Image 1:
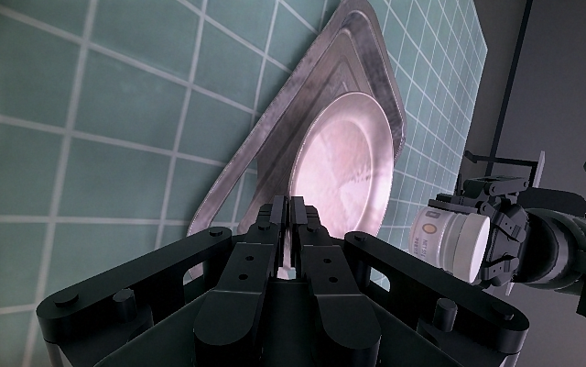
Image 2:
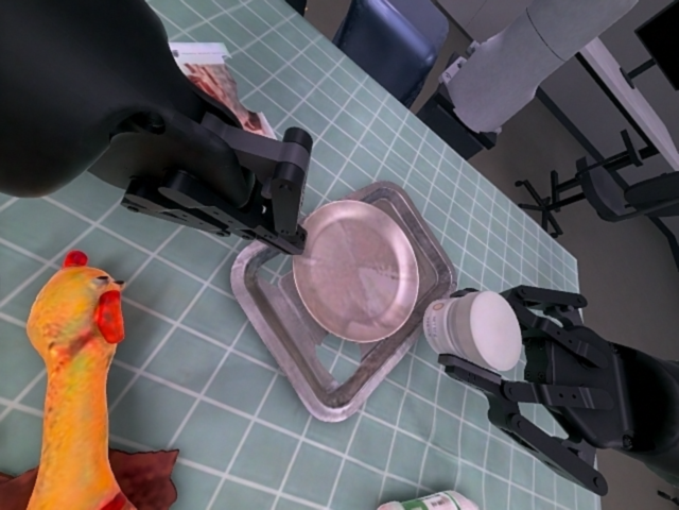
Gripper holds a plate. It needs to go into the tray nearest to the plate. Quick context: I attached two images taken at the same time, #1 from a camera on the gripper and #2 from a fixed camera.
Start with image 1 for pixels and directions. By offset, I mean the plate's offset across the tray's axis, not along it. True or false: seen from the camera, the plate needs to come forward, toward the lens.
False
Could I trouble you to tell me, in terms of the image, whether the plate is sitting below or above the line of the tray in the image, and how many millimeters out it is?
Below, 11 mm
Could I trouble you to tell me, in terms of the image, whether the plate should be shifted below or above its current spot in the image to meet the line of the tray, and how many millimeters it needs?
Above, 11 mm
